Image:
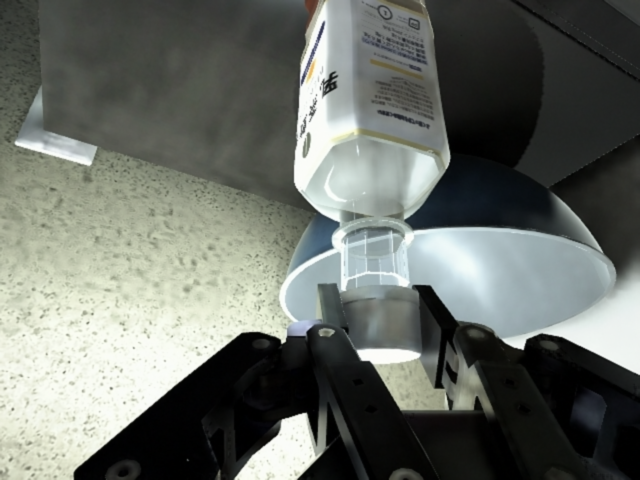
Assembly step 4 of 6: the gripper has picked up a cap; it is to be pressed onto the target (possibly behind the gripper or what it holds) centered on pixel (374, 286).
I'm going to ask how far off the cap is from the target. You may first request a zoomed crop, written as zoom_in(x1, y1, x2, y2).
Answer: zoom_in(280, 240, 440, 400)
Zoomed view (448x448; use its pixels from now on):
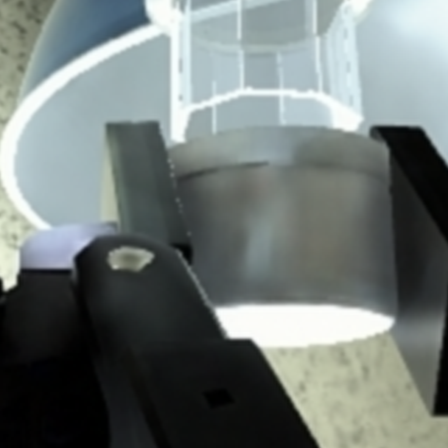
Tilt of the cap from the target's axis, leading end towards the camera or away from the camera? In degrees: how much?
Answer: towards, 4°
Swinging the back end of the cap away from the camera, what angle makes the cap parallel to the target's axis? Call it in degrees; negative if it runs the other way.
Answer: -4
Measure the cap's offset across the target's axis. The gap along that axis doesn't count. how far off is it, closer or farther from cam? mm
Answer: closer, 1.9 mm
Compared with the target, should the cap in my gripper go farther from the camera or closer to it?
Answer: It should go farther from the camera.
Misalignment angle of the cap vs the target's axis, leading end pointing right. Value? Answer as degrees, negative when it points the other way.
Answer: -1
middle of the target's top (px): (264, 129)
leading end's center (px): (268, 163)
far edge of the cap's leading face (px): (270, 196)
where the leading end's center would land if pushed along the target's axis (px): (267, 123)
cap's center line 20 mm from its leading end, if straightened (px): (275, 312)
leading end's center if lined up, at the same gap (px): (266, 168)
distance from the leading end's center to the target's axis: 1.9 mm
